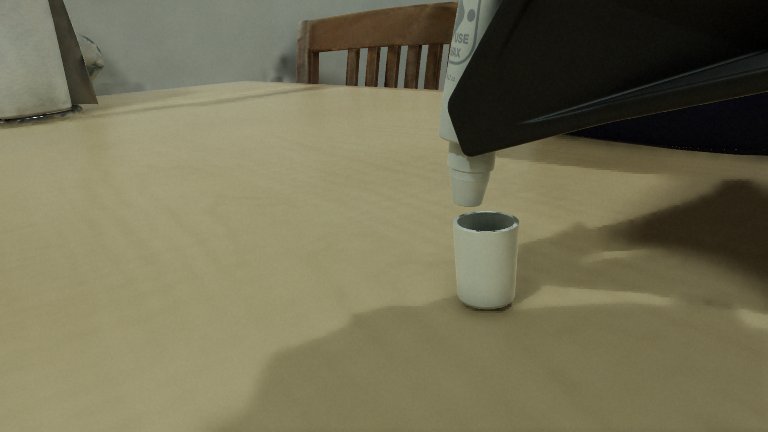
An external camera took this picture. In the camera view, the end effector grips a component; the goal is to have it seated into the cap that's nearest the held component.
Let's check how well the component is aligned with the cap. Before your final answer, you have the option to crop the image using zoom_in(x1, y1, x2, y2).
zoom_in(400, 110, 580, 290)
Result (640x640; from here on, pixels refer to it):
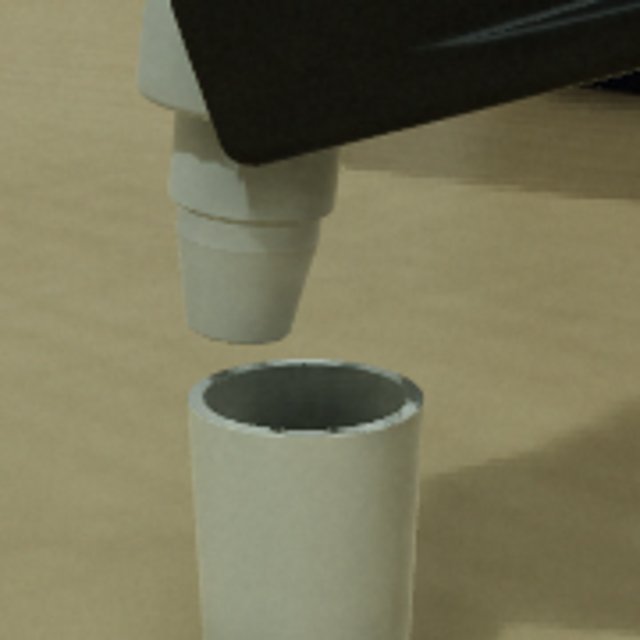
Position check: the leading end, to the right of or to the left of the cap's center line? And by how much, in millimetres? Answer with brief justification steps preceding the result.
Leading end at (237, 333), cap at (304, 395)
Gap along the axis ≈ 3.8 mm
Pushed straight in, it lands at (237, 388)
Its miss has a component of 66.4 px to the left
Scale that way ≈ 15.55 px/mm
Offset = 66.4 / 15.55 = 4.3 mm
Answer: left, 4.3 mm
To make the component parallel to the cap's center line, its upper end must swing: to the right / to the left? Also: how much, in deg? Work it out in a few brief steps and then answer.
Leading end at (237, 333)
10 mm back along its center line: (252, 184)
If it were straight, that would be at (234, 183)
The difference has a component of 17.7 px to the right
At about 15.94 px/mm, that's 17.7 / 15.94 = 1.1 mm
Its upper end leans asin(1.1 / 10) = 6° that way, so its leading end points to the left
Answer: left, 6 degrees
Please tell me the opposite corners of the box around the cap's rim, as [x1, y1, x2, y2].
[204, 365, 405, 429]
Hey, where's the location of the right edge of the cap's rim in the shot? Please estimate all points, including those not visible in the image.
(406, 395)
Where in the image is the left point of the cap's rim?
(203, 396)
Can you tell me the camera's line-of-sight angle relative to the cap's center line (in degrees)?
71 degrees
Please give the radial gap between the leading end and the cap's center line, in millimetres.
4.6 mm
